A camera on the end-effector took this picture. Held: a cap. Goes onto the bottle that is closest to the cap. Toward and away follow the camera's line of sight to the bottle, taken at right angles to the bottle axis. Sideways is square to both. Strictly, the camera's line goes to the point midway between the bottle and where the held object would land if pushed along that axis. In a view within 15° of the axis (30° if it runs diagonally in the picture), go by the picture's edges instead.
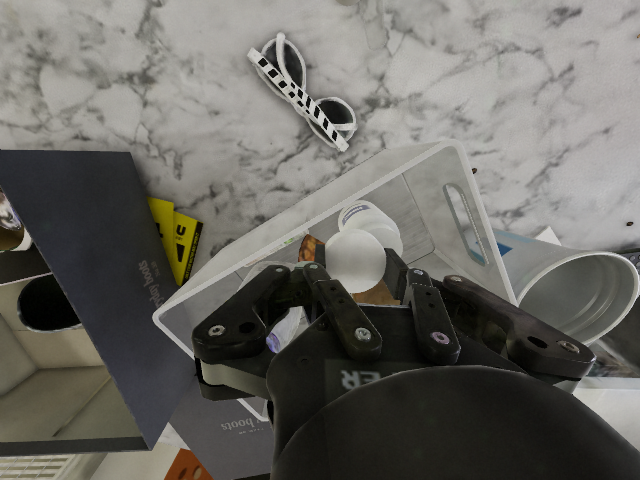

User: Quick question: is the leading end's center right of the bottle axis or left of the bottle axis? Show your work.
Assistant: Leading end at (351, 258), bottle at (378, 251)
Gap along the axis ≈ 14.3 mm
Pushed straight on, it lands at (349, 250)
Its miss has a component of 26.0 px left
Scale that way ≈ 1.21 px/mm
Offset = 26.0 / 1.21 = 21.5 mm
Answer: left
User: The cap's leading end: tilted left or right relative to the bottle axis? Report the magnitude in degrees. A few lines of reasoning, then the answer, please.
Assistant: Leading end at (351, 258)
10 mm back along its center line: (353, 263)
If it were straight, that would be at (353, 263)
The difference has a component of 0.5 px right
At about 1.37 px/mm, that's 0.5 / 1.37 = 0.4 mm
Its tail end leans asin(0.4 / 10) = 2° that way, so its leading end points left
Answer: left, 2°
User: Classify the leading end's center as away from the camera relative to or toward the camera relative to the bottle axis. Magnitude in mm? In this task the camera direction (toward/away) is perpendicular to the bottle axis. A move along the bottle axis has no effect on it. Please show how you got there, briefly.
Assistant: Leading end at (351, 258), bottle at (378, 251)
Gap along the axis ≈ 14.3 mm
Pushed straight on, it lands at (349, 250)
Its miss has a component of 12.8 px toward the camera
Scale that way ≈ 1.09 px/mm
Offset = 12.8 / 1.09 = 11.7 mm
Answer: toward, 11.7 mm
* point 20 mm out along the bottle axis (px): (385, 261)
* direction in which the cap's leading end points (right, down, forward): [-0.01, -0.28, 0.96]
